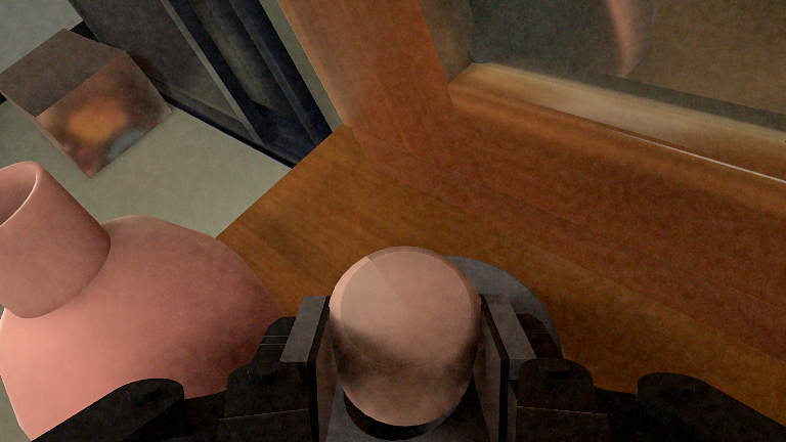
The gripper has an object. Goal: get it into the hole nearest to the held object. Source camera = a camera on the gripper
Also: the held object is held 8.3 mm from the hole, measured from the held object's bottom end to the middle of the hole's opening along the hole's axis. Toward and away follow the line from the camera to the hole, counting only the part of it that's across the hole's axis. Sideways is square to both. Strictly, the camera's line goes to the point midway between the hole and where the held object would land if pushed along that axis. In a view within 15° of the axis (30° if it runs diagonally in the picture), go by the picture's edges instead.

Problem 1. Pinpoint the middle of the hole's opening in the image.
[404, 376]
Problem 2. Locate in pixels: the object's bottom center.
[404, 358]
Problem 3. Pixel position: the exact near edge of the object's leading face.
[438, 417]
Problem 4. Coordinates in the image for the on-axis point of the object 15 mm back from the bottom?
[405, 332]
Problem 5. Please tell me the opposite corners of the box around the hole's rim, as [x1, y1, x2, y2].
[343, 319, 469, 440]
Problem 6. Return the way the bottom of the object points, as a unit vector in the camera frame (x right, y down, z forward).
[0.01, 0.57, 0.82]
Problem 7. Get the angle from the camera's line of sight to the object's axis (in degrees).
23
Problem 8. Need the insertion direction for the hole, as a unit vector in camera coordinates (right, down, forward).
[0.36, 0.66, 0.67]
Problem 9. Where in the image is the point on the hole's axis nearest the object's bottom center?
[393, 359]
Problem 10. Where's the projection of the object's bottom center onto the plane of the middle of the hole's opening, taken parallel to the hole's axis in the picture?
[415, 375]
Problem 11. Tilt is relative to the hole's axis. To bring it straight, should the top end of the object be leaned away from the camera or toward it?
Lean it 19 degrees away from the camera.
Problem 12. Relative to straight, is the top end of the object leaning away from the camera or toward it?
It leans 19 degrees toward the camera.
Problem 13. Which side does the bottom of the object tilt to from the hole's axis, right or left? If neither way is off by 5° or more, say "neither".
left
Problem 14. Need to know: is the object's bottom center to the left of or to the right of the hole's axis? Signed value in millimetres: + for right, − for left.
2
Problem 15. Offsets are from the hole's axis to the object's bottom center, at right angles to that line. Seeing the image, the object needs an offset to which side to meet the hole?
The left
